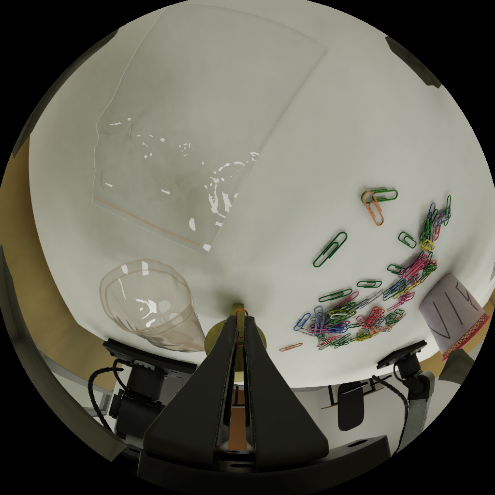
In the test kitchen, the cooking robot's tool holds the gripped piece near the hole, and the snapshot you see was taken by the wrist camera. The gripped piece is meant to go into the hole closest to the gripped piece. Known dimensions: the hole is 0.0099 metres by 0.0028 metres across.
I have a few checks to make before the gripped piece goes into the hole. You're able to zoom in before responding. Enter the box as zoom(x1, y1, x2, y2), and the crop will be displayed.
zoom(170, 290, 270, 390)
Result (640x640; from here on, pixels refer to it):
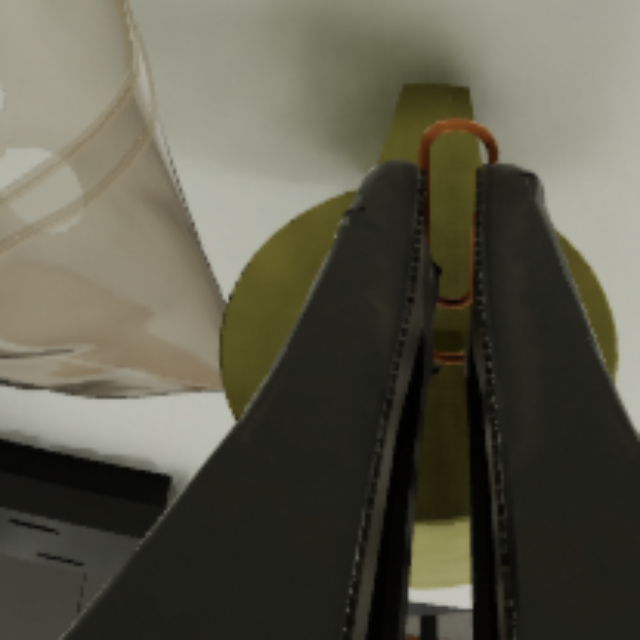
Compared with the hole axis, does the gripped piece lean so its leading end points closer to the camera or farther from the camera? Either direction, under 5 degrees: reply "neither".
Closer
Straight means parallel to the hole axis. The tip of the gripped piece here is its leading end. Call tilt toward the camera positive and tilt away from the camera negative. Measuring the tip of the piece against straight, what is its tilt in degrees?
+18°
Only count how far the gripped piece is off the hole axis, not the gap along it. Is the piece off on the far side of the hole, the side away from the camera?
No
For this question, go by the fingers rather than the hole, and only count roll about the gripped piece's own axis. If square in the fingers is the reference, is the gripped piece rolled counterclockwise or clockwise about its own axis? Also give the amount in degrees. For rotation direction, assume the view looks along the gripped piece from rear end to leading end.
Clockwise, 3 degrees
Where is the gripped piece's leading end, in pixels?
[448, 361]
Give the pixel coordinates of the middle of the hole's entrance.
[417, 339]
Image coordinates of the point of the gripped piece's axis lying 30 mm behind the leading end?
[452, 132]
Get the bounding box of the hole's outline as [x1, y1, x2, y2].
[371, 326, 464, 352]
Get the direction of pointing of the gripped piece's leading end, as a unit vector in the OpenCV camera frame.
[-0.04, 0.96, 0.28]
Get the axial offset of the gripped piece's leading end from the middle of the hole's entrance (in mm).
5 mm
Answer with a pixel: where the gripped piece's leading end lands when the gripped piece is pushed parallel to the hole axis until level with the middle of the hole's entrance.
[447, 381]
